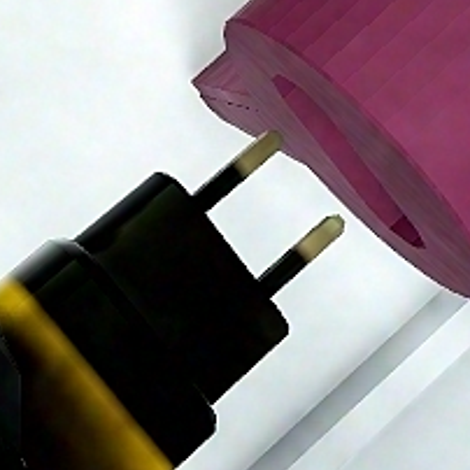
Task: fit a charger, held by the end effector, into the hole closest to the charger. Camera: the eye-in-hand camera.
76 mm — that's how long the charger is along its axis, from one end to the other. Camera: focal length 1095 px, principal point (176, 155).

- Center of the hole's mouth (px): (348, 163)
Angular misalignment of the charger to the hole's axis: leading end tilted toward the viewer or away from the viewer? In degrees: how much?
Away, 7°
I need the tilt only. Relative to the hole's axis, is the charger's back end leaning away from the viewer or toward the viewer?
Toward
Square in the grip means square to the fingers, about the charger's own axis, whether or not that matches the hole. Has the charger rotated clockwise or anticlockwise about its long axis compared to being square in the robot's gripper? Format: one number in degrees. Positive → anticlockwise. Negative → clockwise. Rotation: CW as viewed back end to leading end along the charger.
6
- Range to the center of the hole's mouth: 18.4 cm
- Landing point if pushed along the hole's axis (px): (337, 151)
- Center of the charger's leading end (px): (310, 177)
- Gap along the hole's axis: 6.3 mm
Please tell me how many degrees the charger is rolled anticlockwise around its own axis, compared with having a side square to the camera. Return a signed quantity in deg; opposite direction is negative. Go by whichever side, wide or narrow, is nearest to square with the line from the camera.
-18
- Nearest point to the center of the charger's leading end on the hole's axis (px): (321, 188)
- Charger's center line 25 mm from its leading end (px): (198, 275)
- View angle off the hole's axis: 78°
